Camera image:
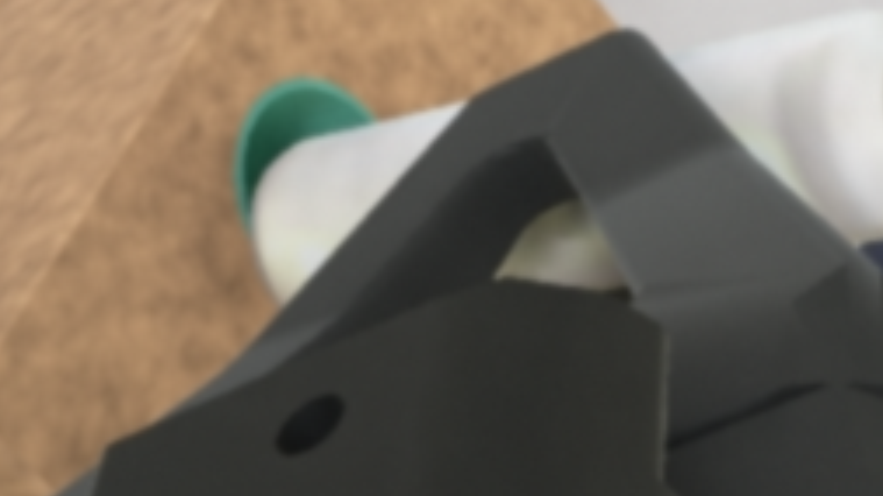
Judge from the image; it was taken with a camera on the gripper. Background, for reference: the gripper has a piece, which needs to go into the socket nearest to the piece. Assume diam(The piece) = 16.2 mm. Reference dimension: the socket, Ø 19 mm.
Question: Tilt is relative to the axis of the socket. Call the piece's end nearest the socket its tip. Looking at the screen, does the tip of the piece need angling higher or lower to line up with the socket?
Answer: Lower
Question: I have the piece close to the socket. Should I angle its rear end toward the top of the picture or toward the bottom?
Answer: Top
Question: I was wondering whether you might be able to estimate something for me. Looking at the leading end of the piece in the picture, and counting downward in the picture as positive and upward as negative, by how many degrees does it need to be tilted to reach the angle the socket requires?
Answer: +4°
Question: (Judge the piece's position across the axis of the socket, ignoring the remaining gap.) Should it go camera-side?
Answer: No.
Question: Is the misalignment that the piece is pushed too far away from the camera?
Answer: No
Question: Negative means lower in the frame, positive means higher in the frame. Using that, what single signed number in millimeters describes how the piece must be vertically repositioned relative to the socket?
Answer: +3.1 mm
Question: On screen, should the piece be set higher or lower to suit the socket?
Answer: higher
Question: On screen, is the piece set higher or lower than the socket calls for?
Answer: lower
